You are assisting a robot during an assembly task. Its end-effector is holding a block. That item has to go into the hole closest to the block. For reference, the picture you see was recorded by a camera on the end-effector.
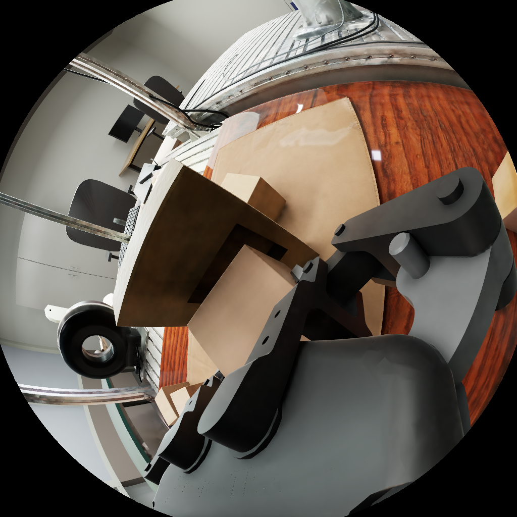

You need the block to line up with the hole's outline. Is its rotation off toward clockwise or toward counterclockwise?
It's off toward clockwise.
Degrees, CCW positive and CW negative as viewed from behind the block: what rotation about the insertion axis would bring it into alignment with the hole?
5°
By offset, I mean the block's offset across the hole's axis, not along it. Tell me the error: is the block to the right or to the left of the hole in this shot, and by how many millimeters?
To the left, 8.1 millimeters
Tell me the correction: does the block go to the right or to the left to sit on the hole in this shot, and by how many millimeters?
To the right, 8.1 millimeters
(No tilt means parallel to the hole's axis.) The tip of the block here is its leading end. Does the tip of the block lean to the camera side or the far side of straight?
It leans to the camera side, by 6°.
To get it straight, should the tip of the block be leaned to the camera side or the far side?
Lean it 6° to the far side.
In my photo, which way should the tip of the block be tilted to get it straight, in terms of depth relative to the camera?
Away from the camera
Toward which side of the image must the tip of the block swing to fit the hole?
Right
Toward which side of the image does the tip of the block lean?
Left
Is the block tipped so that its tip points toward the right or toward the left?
Its tip points toward the left.
